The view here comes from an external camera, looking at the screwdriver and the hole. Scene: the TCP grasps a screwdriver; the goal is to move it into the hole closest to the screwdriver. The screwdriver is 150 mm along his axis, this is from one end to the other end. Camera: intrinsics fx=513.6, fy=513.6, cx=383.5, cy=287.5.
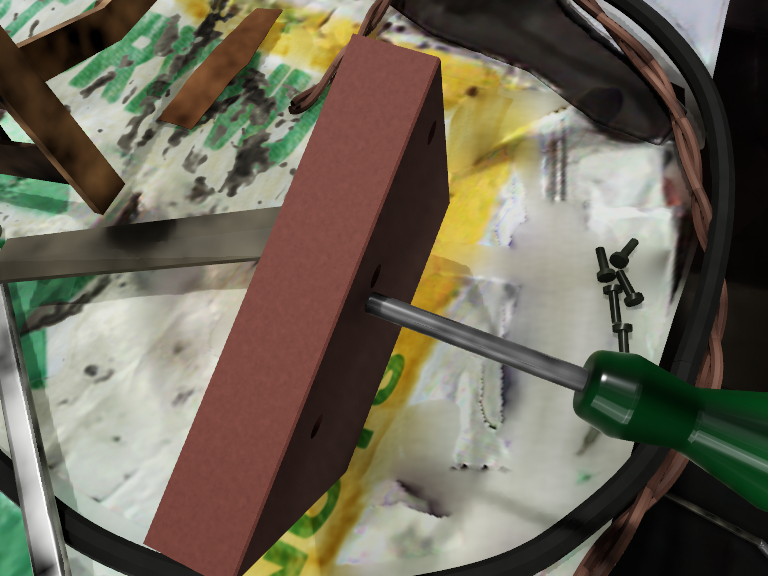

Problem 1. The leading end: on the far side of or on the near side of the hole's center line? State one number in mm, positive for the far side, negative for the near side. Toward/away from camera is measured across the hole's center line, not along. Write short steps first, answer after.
Leading end at (367, 301), hole at (375, 276)
Gap along the axis ≈ 1.4 mm
Pushed straight in, it lands at (362, 299)
Its miss has a component of 4.8 px to the near side
Scale that way ≈ 0.91 px/mm
Offset = 4.8 / 0.91 = 5.3 mm
So: -5.3

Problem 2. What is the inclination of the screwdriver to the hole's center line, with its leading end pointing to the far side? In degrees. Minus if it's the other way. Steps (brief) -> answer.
If it were straight, the screwdriver would be seen about 78° from end-on
It's seen about 78° from end-on
Its back end leans 78 - 78 = 0°
So: 0

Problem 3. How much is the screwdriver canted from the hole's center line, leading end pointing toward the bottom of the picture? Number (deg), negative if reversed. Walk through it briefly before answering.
Leading end at (367, 301)
50 mm back along its center line: (589, 382)
If it were straight, that would be at (588, 385)
The difference has a component of 2.8 px toward the top of the picture
At about 4.82 px/mm, that's 2.8 / 4.82 = 0.6 mm
Its back end leans asin(0.6 / 50) = 1° that way, so its leading end points toward the bottom of the picture
So: 1
